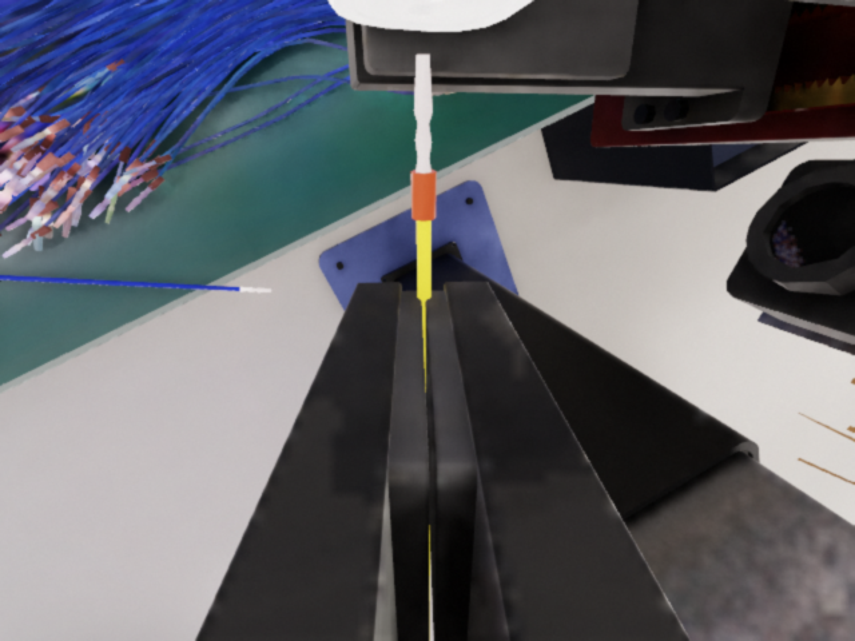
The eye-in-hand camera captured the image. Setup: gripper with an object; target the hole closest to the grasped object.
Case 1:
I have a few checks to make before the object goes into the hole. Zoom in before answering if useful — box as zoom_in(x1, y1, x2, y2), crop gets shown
zoom_in(270, 0, 590, 320)
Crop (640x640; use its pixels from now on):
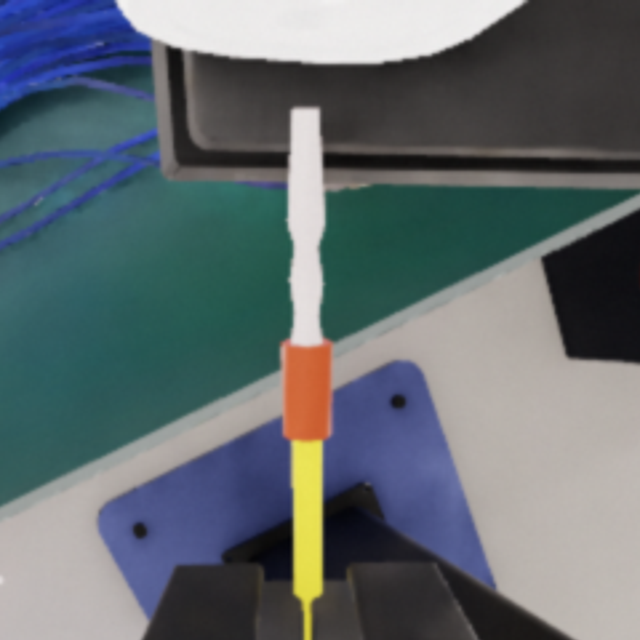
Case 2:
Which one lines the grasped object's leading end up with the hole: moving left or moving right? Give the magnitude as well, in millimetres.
0 mm
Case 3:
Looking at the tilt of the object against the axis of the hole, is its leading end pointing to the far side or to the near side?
near side
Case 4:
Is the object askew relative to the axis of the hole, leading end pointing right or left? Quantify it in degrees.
1° right
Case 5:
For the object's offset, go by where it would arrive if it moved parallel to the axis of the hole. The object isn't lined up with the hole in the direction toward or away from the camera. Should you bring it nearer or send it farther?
Nearer
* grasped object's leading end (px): (305, 108)
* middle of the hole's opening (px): (305, 27)
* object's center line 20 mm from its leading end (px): (307, 469)
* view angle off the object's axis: 89°
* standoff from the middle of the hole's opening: 3 mm
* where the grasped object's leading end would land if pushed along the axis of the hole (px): (304, 31)
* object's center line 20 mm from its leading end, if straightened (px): (310, 483)
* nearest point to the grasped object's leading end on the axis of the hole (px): (306, 106)
